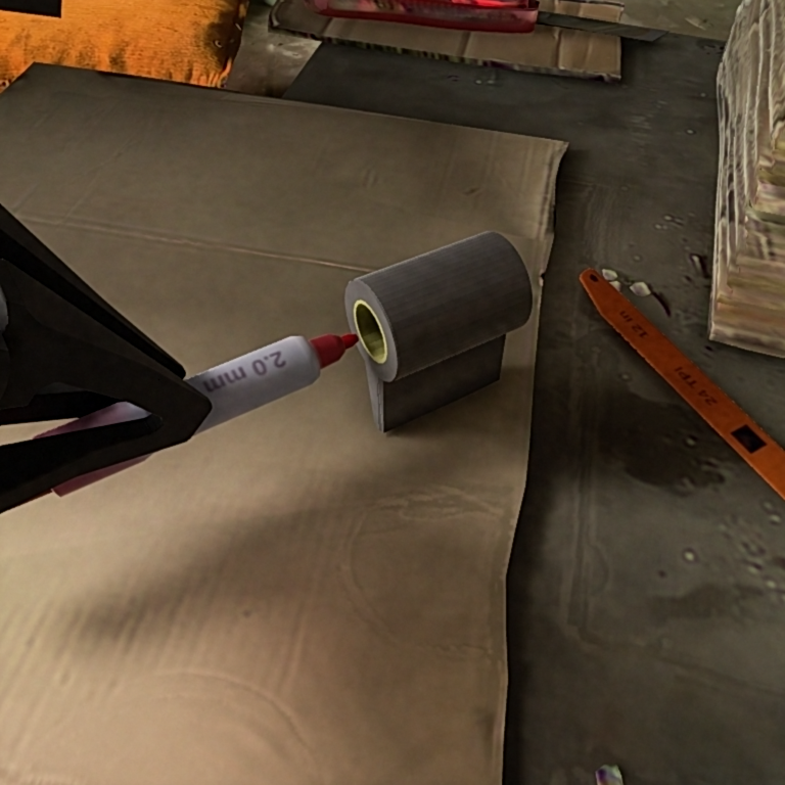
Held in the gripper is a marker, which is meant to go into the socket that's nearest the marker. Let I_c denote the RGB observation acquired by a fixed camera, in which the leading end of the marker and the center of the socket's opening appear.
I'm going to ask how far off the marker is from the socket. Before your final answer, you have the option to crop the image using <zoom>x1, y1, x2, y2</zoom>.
<zoom>170, 170, 420, 420</zoom>
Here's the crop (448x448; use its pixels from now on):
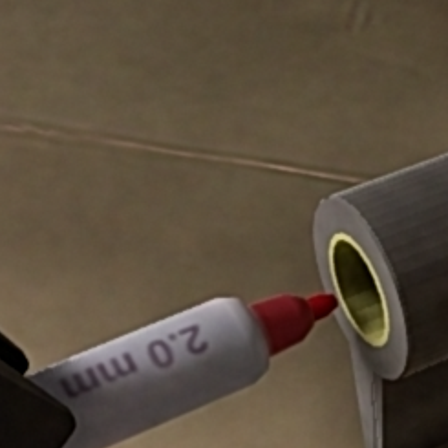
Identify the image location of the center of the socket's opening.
(358, 290)
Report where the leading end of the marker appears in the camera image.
(337, 299)
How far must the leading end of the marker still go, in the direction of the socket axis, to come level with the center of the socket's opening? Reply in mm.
2 mm
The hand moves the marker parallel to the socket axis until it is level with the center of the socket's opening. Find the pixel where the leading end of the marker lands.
(345, 296)
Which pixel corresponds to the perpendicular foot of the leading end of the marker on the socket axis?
(350, 293)
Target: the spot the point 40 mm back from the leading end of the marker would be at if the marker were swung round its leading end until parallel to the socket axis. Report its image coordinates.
(124, 382)
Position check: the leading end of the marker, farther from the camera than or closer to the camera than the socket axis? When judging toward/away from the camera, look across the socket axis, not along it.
farther
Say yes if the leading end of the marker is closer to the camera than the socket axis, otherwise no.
no
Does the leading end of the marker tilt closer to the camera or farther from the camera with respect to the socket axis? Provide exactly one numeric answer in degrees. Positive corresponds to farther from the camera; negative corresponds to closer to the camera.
-1
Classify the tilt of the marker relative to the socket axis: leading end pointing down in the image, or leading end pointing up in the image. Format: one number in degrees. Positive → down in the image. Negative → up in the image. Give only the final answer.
-1
